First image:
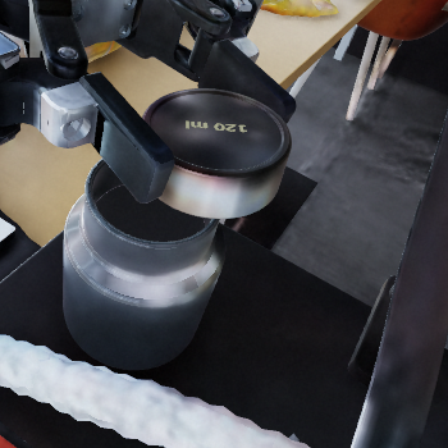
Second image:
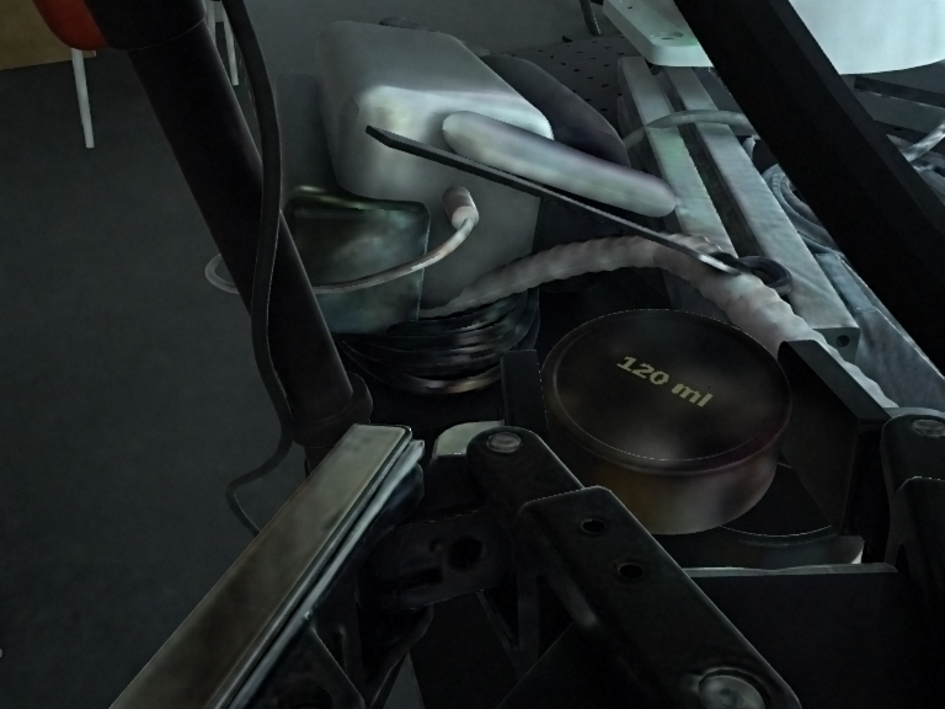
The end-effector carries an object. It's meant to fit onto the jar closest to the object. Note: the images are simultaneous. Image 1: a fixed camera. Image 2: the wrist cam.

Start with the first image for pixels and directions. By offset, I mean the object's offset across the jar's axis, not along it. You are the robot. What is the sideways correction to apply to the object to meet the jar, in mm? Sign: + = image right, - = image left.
-15 mm
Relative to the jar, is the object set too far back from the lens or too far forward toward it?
Too far back from the lens, 13 mm.
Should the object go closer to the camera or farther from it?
Closer
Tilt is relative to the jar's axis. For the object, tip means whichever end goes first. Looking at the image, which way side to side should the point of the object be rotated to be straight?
Left
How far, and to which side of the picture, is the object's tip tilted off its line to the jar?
6° to the right
